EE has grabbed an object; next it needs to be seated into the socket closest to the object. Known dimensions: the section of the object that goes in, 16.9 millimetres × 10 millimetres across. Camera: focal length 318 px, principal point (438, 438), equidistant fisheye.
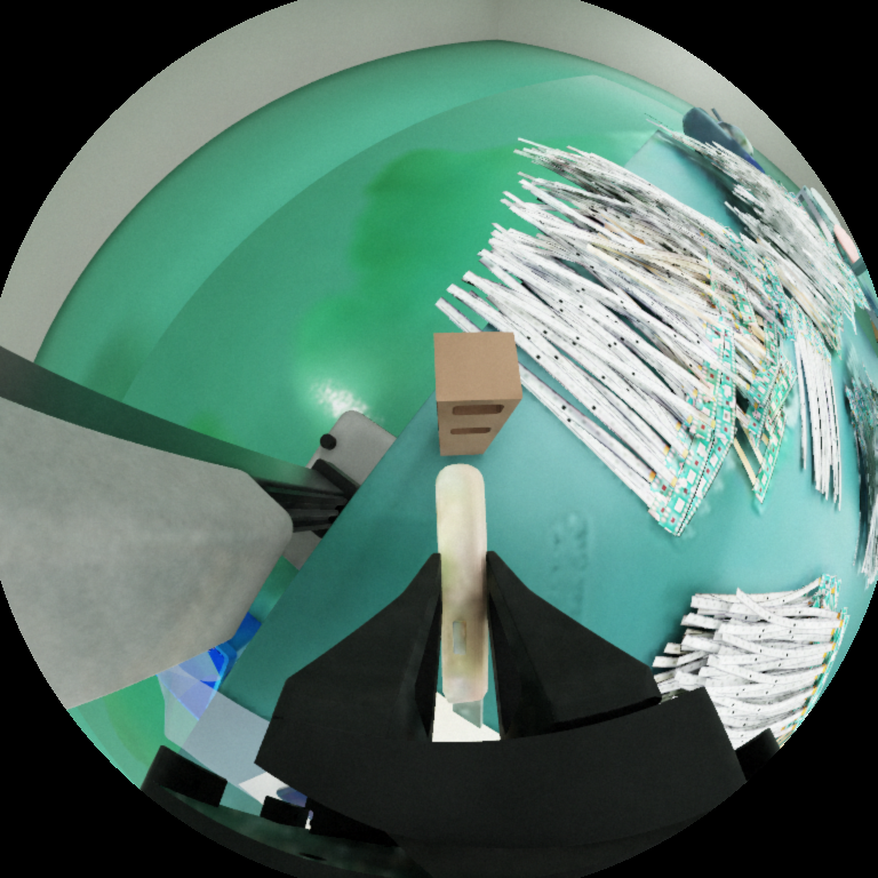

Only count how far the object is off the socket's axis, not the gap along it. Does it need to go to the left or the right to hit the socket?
right
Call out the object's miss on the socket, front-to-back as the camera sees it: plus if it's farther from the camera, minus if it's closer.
+3.4 mm
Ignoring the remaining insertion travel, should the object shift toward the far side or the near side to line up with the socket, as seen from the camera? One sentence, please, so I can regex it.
It should shift toward the near side.
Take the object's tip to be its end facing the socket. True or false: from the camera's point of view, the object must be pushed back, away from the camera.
False
